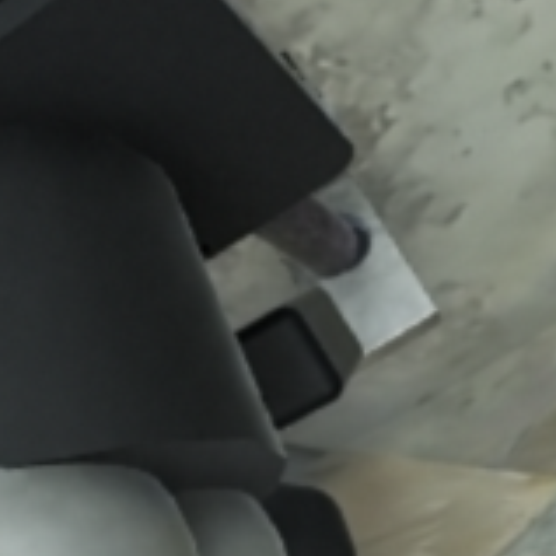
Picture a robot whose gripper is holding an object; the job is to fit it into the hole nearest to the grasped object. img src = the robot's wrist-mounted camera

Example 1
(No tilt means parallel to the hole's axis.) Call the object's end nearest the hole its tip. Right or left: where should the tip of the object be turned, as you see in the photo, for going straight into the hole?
left

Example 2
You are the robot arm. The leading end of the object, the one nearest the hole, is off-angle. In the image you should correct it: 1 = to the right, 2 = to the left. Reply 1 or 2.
2

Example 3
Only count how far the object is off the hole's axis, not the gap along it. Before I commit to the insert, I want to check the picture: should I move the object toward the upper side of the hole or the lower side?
Move it toward the upper side in the picture.

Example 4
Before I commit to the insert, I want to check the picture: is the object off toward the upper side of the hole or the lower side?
It's off toward the lower side in the picture.

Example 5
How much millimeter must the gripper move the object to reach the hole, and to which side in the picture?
3.6 mm to the right

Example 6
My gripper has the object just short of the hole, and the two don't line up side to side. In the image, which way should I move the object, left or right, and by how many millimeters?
Right, 3.6 mm

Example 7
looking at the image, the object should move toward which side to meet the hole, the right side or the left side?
the right side
